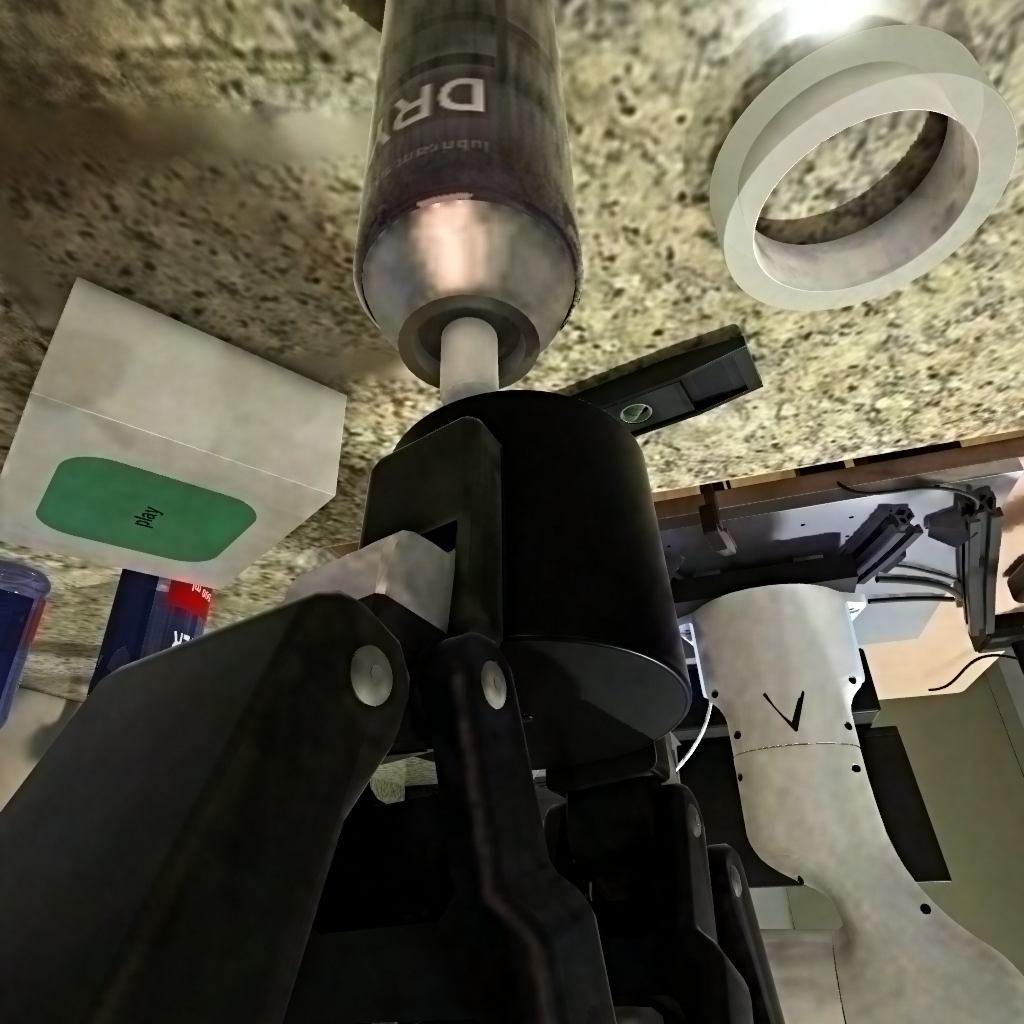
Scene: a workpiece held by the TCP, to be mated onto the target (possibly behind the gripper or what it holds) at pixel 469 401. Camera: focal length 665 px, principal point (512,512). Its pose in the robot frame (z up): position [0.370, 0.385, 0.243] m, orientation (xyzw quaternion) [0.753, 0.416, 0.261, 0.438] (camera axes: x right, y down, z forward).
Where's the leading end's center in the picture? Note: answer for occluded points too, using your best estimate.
(516,488)
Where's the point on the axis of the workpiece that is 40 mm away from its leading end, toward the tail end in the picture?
(524,675)
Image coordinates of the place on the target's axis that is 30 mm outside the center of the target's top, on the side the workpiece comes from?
(468,534)
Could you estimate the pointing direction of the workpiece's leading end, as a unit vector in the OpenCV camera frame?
[-0.03, -0.78, 0.63]
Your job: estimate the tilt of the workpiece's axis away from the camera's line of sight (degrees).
49 degrees
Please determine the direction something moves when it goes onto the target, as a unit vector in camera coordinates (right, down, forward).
[-0.03, -0.88, 0.48]
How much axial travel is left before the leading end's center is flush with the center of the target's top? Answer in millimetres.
17 mm
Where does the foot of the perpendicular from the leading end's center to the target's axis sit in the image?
(468,471)
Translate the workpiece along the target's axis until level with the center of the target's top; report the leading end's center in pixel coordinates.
(514,420)
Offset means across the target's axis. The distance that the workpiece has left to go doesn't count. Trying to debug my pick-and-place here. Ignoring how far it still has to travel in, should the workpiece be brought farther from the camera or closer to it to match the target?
Closer
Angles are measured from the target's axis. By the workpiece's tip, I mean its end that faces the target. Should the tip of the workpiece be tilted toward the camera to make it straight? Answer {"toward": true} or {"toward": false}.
{"toward": true}
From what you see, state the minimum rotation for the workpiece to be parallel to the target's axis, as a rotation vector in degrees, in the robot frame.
[5, 9, 0]
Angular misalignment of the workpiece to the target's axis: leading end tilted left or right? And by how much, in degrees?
0 degrees
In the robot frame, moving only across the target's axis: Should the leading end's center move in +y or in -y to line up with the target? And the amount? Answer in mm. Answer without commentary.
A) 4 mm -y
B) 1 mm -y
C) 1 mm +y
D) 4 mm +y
A
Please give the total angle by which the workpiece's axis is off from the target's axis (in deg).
10 degrees
